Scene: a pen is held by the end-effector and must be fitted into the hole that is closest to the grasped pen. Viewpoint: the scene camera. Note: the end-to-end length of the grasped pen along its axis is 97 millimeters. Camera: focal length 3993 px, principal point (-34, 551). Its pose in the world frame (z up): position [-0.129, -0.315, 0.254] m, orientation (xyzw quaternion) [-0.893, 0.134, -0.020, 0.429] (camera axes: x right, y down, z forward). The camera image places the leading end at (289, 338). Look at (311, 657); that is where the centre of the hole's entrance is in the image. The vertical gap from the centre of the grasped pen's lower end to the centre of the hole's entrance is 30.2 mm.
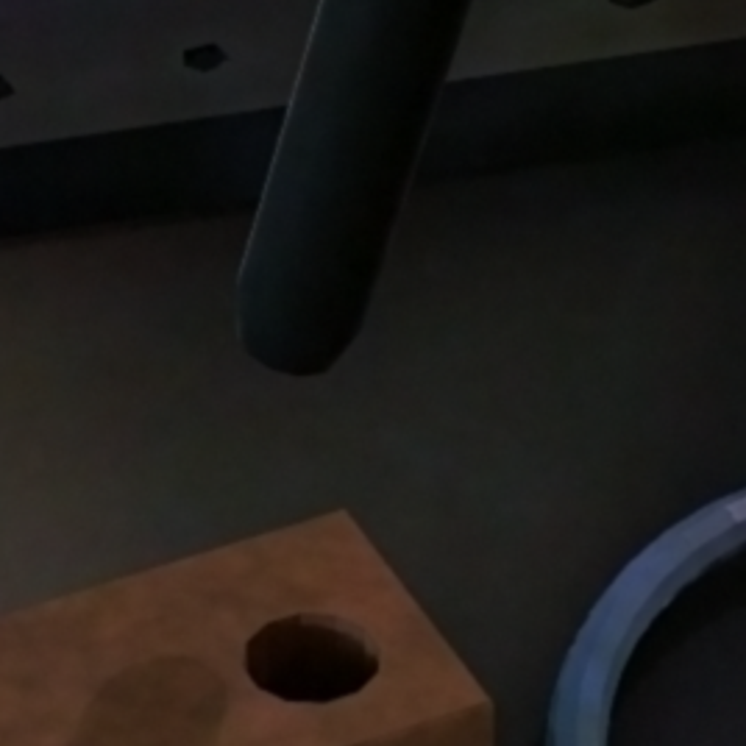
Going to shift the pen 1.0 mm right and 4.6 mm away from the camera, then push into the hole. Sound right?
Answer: No. That move goes the wrong way. Swing the pen's back end 15° left and 5° away from the camera, pivoting on its leading end. Shift the pen 1.0 mm right and 4.6 mm toward the camera. Then guide it straight in.

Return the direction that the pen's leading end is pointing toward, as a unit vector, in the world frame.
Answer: [-0.22, 0.16, -0.96]

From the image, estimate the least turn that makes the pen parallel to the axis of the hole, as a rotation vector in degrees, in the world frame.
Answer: [-9, -13, 0]

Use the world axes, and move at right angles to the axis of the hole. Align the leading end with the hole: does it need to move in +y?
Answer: No

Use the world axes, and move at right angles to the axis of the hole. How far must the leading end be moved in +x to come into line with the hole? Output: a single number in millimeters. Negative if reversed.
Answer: -0.5
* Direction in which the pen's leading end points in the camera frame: [-0.17, 0.69, 0.70]
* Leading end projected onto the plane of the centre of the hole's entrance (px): (299, 622)
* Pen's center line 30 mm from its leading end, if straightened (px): (278, 21)
